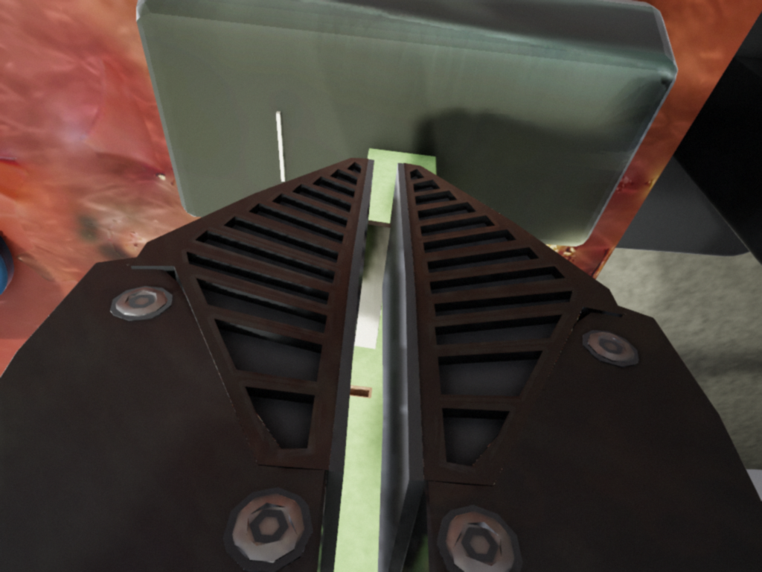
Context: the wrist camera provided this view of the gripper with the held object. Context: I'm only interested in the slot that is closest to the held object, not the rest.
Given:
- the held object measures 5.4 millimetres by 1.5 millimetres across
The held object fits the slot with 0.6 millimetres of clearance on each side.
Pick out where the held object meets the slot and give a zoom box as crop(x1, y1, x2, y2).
crop(270, 250, 460, 440)
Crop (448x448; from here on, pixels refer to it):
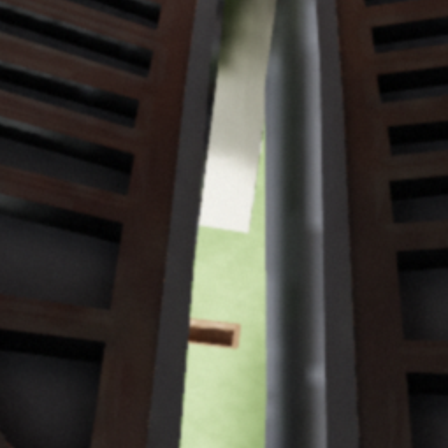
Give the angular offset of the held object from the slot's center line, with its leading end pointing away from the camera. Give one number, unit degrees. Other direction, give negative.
-5.3
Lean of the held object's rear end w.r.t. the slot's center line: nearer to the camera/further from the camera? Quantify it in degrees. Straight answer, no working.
5.3 deg further
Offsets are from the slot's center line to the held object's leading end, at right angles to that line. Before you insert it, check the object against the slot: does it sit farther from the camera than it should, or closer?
Farther
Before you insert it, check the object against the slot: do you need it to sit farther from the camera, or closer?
Closer
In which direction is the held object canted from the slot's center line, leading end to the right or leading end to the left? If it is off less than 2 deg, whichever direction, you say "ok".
ok
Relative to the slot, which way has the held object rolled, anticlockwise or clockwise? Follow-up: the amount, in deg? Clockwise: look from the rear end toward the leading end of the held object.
3.3 deg clockwise
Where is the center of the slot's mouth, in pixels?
(203,332)
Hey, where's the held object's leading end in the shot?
(223,224)
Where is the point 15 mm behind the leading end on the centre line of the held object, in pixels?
(236,118)
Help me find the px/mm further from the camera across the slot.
8.2
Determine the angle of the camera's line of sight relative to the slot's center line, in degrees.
31.1
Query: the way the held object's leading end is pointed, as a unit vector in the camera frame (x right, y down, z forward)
[-0.10, 0.75, 0.65]
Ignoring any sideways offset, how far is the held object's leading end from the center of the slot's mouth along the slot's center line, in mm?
12.2 mm
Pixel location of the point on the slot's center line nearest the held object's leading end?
(210,267)
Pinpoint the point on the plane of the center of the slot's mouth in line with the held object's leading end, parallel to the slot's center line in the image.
(216,290)
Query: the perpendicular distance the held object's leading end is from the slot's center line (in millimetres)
5.5
